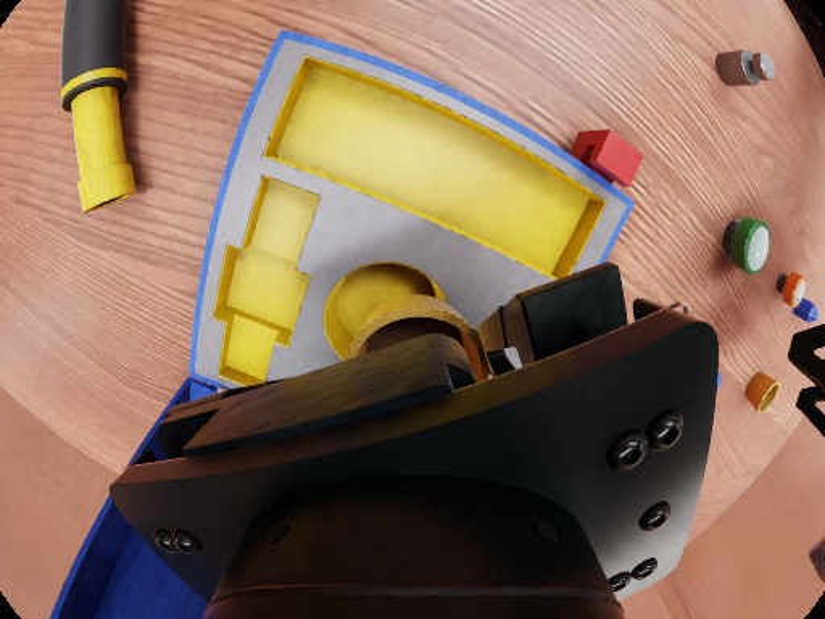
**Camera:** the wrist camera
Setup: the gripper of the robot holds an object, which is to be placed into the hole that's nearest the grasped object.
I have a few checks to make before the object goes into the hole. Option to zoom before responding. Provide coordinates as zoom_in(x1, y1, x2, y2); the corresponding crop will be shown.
zoom_in(260, 200, 570, 510)
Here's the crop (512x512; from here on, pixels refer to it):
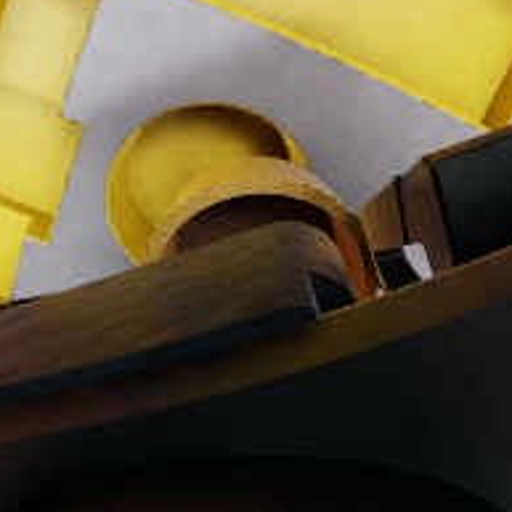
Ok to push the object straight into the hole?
Not yet. Swing the object's tail end 3 degrees farther from the camera, pivoting on its leading end. Shift the object 11.9 mm left and 9.2 mm closer to the camera. Then push it straight in.
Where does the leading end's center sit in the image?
[255, 241]
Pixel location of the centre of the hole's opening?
[209, 205]
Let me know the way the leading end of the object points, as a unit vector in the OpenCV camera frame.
[-0.04, -0.36, 0.93]
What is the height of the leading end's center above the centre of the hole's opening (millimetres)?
6.2
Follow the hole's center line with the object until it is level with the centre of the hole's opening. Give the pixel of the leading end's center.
[253, 231]
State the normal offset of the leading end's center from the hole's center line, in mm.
15.0
